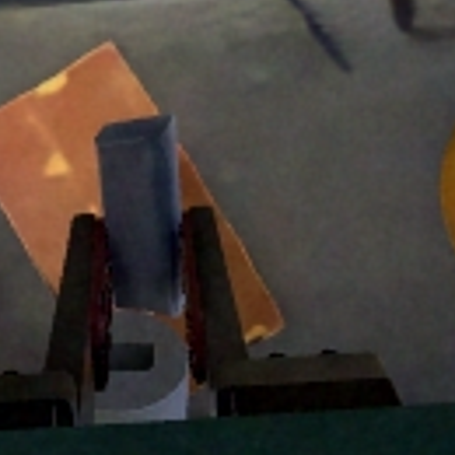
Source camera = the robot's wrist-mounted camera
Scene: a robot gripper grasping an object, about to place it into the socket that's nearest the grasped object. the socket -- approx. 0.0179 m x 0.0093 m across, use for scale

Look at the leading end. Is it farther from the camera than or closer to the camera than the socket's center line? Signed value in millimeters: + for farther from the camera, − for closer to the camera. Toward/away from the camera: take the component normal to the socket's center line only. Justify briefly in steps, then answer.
Leading end at (148, 305), socket at (119, 356)
Gap along the axis ≈ 21.4 mm
Pushed straight in, it lands at (147, 371)
Its miss has a component of 14.2 px closer to the camera
Scale that way ≈ 3.0 px/mm
Offset = 14.2 / 3.0 = 4.7 mm
Final answer: -4.7

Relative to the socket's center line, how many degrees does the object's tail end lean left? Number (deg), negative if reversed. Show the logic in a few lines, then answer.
Leading end at (148, 305)
50 mm back along its center line: (132, 126)
If it were straight, that would be at (151, 125)
The difference has a component of 18.7 px left
At about 4.68 px/mm, that's 18.7 / 4.68 = 4.0 mm
Its tail end leans asin(4.0 / 50) = 5° that way, so its leading end points right
Final answer: 5

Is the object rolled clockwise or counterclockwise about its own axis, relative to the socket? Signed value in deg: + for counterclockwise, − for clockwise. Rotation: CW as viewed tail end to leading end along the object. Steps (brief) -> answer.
Across its leading end, its midline runs from (115, 299) to (181, 311)
Matched to the socket, that would run from (113, 307) to (183, 303)
So it's rolled about 19° clockwise
Final answer: -19

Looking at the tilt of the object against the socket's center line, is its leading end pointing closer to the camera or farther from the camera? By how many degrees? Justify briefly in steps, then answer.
If it were straight, the object would be seen about 48° from end-on
It's seen about 48° from end-on
Its tail end leans 48 - 48 = 0°
Final answer: 0°

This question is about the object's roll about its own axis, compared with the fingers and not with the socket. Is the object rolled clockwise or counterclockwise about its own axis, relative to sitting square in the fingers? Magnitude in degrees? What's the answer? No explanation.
clockwise, 19°
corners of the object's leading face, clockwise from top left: (121, 288), (186, 300), (177, 323), (110, 311)
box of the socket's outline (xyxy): [83, 343, 155, 370]
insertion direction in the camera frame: [0.00, 0.90, 0.44]
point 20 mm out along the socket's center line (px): (119, 296)
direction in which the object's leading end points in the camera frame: [0.08, 0.89, 0.45]
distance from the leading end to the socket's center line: 8.4 mm
